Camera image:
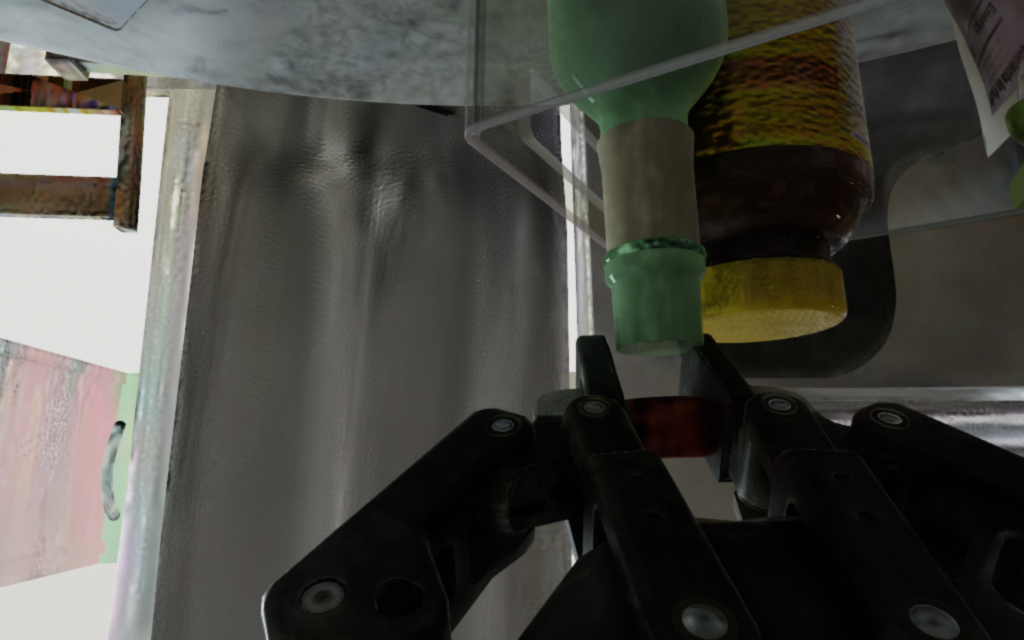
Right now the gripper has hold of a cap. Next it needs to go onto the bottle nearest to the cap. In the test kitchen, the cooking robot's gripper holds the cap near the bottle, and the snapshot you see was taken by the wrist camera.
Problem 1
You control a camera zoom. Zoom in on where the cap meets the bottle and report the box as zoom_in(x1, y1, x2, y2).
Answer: zoom_in(550, 270, 760, 480)
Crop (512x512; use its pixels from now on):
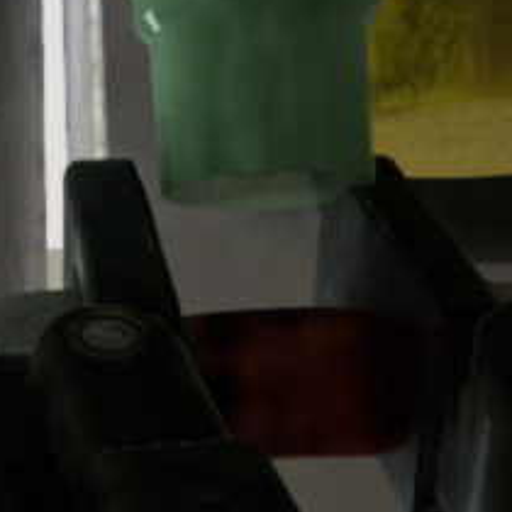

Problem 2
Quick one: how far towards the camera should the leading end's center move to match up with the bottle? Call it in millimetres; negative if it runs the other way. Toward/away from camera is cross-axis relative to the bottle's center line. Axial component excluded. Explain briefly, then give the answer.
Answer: Leading end at (253, 321), bottle at (267, 192)
Gap along the axis ≈ 13.6 mm
Pushed straight on, it lands at (245, 185)
Its miss has a component of 8.7 px nearer to the camera
Scale that way ≈ 1.78 px/mm
Offset = 8.7 / 1.78 = 4.9 mm
Answer: -4.9

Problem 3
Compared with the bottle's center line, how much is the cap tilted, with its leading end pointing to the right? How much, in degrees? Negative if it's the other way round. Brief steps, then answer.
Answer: Leading end at (253, 321)
10 mm back along its center line: (262, 424)
If it were straight, that would be at (260, 424)
The difference has a component of 2.1 px to the right
At about 10.57 px/mm, that's 2.1 / 10.57 = 0.2 mm
Its tail end leans asin(0.2 / 10) = 1° that way, so its leading end points to the left
Answer: -1

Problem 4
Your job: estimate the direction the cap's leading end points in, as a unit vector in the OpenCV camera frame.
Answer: [-0.03, -0.97, 0.23]

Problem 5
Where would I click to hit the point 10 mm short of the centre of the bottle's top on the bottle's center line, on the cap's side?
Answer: (273, 289)

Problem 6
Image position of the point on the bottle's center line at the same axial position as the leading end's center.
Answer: (275, 325)
